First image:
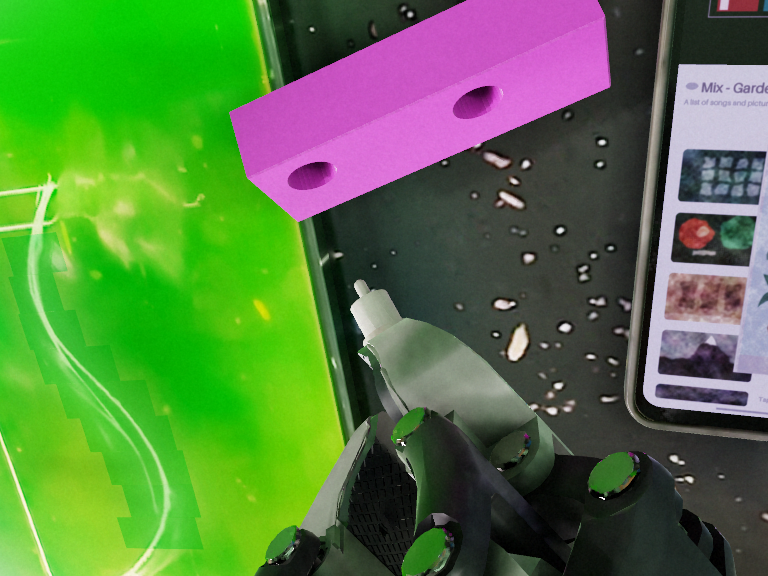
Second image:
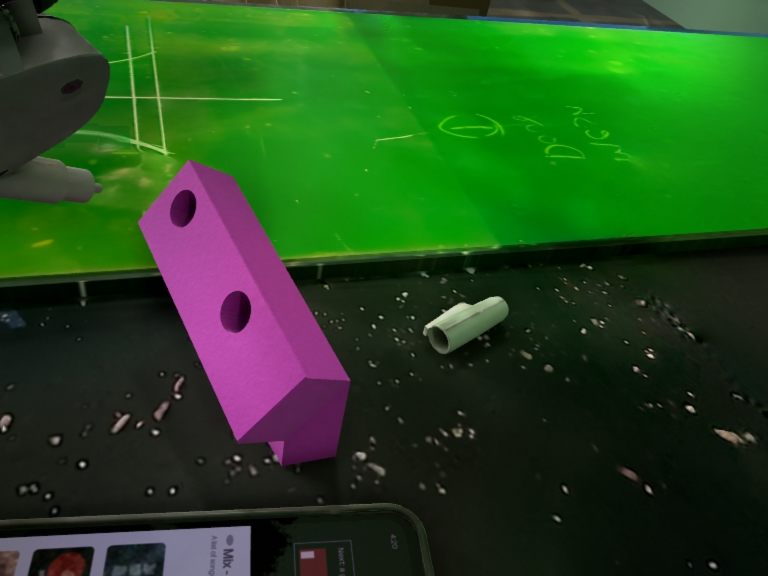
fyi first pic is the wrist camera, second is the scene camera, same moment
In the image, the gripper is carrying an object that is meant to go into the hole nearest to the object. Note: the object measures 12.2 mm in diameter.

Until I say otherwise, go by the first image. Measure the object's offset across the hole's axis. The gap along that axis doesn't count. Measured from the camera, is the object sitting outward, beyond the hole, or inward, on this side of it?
Inward

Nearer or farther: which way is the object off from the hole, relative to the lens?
Nearer

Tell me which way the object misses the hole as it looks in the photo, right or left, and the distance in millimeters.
Right, 3 millimeters

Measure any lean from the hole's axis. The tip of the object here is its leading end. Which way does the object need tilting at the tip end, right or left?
Right

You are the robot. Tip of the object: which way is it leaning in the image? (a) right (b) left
b

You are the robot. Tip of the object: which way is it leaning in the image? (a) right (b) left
b
